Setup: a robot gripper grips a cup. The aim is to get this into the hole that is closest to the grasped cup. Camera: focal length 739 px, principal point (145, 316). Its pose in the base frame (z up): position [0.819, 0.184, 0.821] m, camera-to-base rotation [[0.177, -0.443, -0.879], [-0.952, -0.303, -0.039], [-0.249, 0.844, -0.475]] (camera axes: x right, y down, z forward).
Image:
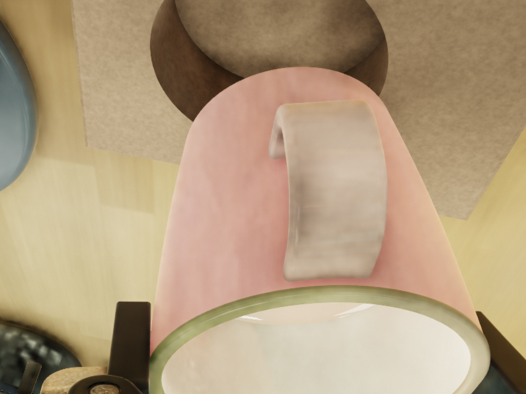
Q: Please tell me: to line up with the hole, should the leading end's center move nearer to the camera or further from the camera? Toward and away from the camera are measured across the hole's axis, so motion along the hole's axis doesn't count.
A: Nearer
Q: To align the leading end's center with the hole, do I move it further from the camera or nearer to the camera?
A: Nearer
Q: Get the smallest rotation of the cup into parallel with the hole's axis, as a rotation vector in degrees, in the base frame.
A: [-12, -5, 0]
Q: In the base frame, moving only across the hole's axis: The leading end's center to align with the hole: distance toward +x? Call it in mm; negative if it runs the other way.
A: +2.7
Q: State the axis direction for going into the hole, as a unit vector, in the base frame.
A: [0.00, 0.00, -1.00]
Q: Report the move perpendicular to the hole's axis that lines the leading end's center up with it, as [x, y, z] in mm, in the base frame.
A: [2.7, 10.4, 0.0]
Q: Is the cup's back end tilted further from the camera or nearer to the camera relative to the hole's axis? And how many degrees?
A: 3° nearer
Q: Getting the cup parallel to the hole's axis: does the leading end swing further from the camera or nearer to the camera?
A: Nearer
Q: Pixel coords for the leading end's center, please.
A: (285, 145)
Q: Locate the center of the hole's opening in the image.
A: (264, 64)
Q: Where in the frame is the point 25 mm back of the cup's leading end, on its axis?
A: (294, 224)
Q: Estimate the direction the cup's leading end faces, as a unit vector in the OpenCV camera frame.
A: [0.03, -0.85, 0.53]
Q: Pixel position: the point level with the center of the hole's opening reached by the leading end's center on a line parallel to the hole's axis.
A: (298, 85)
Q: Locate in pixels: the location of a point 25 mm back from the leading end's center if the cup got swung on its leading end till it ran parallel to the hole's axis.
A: (268, 224)
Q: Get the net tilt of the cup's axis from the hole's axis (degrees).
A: 13
